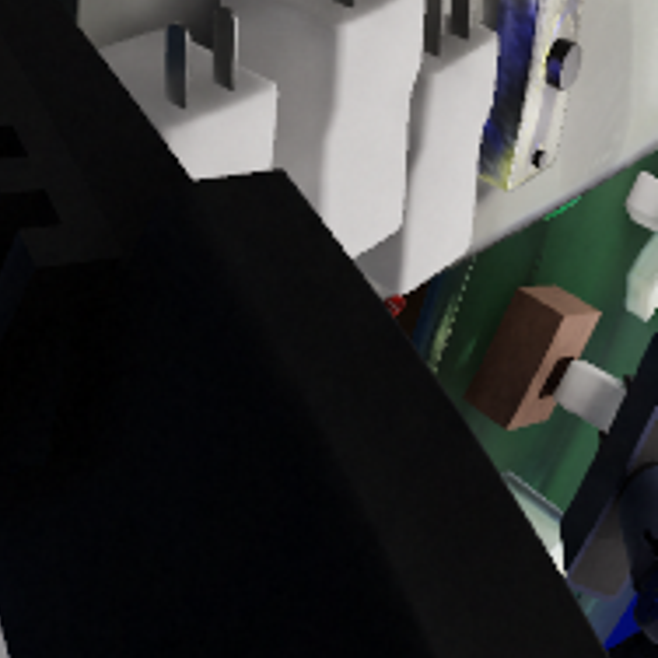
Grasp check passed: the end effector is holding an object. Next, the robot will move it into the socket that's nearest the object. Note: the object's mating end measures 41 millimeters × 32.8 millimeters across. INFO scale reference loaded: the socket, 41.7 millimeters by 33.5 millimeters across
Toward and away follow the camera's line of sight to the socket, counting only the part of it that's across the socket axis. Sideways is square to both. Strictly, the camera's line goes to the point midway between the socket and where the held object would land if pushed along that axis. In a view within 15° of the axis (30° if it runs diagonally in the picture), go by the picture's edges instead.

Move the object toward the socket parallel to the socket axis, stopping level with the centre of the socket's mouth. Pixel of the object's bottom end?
(559, 374)

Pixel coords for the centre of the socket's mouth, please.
(556, 377)

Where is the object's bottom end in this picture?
(568, 380)

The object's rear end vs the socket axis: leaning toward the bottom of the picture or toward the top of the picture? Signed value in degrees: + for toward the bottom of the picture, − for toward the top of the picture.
-3

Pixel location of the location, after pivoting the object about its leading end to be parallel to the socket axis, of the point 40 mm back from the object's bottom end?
(605, 404)

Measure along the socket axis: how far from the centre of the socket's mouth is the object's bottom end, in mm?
Unclear at this size: roughly 0 to 78 mm. A closer look would help.

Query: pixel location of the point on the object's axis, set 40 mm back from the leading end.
(607, 402)

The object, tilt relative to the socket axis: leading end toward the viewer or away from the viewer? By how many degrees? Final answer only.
Toward, 2°

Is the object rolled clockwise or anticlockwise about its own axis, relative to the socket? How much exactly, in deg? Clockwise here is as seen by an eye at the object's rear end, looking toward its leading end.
Unclear from this view: probably between 20° clockwise and 9° anticlockwise. I'd look again from closer, or from another side.

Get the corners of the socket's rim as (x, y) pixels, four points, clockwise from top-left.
(556, 358), (576, 355), (556, 394), (535, 399)

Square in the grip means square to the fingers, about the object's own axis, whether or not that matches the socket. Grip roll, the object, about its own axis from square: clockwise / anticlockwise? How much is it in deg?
Can't tell exactly from this view: probably between 24° clockwise and 5° anticlockwise. A closer look or another angle would help.

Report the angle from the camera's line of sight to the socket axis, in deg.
71°
